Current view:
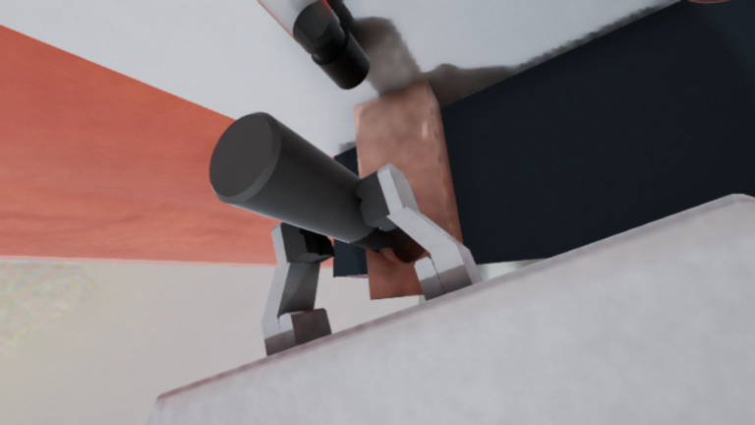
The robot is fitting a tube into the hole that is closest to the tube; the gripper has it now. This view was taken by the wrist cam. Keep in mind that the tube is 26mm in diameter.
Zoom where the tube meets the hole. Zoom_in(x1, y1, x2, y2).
zoom_in(230, 30, 500, 300)
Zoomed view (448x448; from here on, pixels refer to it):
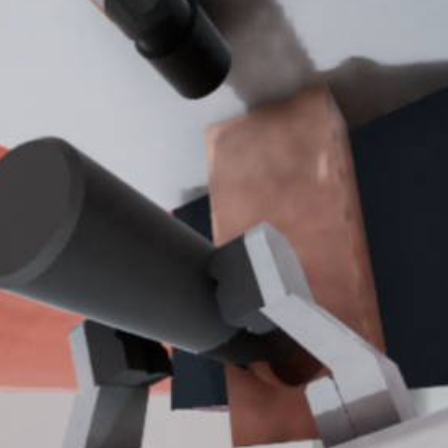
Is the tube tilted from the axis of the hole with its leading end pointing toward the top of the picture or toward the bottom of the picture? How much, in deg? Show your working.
Leading end at (261, 329)
50 mm back along its center line: (165, 281)
If it were straight, that would be at (170, 296)
The difference has a component of 12.7 px toward the top of the picture
At about 4.53 px/mm, that's 12.7 / 4.53 = 2.8 mm
Its back end leans asin(2.8 / 50) = 3° that way, so its leading end points toward the bottom of the picture
So: down, 3 deg
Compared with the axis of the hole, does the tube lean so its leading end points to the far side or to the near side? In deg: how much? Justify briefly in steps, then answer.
Leading end at (261, 329)
50 mm back along its center line: (165, 281)
If it were straight, that would be at (170, 296)
The difference has a component of 10.2 px to the far side
At about 3.69 px/mm, that's 10.2 / 3.69 = 2.8 mm
Its back end leans asin(2.8 / 50) = 3° that way, so its leading end points to the near side
So: near side, 3 deg
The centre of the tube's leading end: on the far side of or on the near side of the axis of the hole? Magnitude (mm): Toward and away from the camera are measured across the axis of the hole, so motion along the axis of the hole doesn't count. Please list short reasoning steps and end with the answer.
Leading end at (261, 329), hole at (286, 339)
Gap along the axis ≈ 1.2 mm
Pushed straight in, it lands at (263, 330)
Its miss has a component of 25.0 px to the far side
Scale that way ≈ 3.03 px/mm
Offset = 25.0 / 3.03 = 8.3 mm
So: far side, 8.3 mm
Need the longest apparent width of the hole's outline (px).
94 px
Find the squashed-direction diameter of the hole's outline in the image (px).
87 px
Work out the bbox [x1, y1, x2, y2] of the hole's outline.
[244, 293, 331, 386]
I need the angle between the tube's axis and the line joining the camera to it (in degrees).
29 deg
